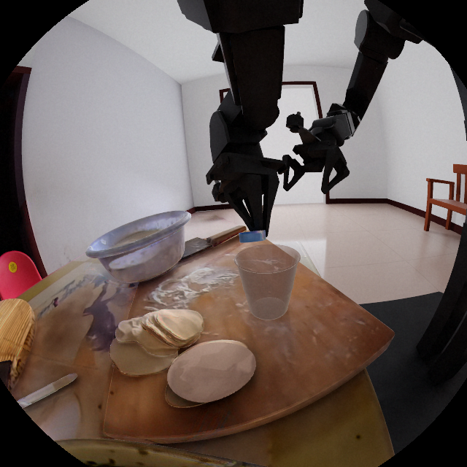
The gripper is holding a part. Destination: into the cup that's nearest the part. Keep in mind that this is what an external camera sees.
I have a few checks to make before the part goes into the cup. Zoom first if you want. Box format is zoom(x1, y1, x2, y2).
zoom(180, 160, 320, 300)
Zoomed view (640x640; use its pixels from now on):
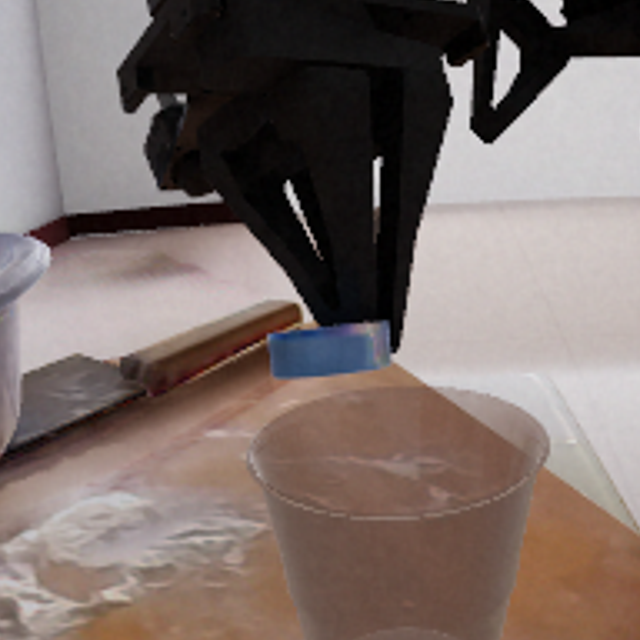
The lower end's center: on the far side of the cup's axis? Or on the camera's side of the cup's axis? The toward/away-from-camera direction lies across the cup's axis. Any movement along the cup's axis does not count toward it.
Far side
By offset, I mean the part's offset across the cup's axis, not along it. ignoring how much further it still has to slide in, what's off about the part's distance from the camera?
it's too far
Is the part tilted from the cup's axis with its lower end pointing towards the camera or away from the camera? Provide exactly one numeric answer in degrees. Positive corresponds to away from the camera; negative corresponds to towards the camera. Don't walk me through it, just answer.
-17
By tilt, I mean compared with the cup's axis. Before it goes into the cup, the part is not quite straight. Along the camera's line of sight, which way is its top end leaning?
Away from the camera
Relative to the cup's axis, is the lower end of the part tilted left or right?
Right
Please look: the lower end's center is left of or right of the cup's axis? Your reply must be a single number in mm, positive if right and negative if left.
-16
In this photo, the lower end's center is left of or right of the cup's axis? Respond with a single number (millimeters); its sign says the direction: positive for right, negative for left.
-16
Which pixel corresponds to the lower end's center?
x=332, y=372
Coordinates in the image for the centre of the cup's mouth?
x=397, y=440
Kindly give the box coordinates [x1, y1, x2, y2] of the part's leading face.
[272, 365, 392, 380]
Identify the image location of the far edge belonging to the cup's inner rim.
x=389, y=387
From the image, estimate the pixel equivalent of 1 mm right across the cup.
4.1
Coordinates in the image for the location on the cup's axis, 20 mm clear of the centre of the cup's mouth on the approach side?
x=393, y=363
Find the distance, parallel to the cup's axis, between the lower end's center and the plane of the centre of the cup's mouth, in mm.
7 mm
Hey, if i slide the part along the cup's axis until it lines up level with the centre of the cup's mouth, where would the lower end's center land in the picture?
x=334, y=395
